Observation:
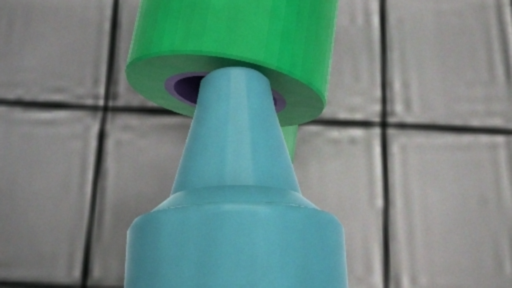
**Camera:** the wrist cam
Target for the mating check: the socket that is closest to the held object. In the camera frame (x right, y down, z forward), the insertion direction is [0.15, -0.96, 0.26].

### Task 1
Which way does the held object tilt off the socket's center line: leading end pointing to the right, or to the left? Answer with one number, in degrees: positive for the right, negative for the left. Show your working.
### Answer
Leading end at (235, 78)
20 mm back along its center line: (236, 195)
If it were straight, that would be at (215, 194)
The difference has a component of 19.8 px to the right
At about 6.29 px/mm, that's 19.8 / 6.29 = 3.1 mm
Its rear end leans asin(3.1 / 20) = 9° that way, so its leading end points to the left
Answer: -9
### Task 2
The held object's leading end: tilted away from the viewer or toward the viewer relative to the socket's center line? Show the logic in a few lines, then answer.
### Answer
If it were straight, the held object would be seen about 69° from end-on
It's seen about 66° from end-on
Its rear end leans 69 - 66 = 3° toward the viewer, so its leading end points away from the viewer
Answer: away
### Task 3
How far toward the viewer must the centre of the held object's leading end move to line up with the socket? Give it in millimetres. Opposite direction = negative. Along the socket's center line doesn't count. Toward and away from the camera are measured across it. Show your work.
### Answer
Leading end at (235, 78), socket at (225, 96)
Gap along the axis ≈ 1.4 mm
Pushed straight in, it lands at (236, 71)
Its miss has a component of 26.6 px toward the viewer
Scale that way ≈ 1.91 px/mm
Offset = 26.6 / 1.91 = 13.9 mm
Answer: -13.9
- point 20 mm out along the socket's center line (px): (208, 198)
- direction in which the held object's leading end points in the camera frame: [-0.02, -0.95, 0.30]
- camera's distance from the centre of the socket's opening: 11.5 cm
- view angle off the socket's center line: 71°
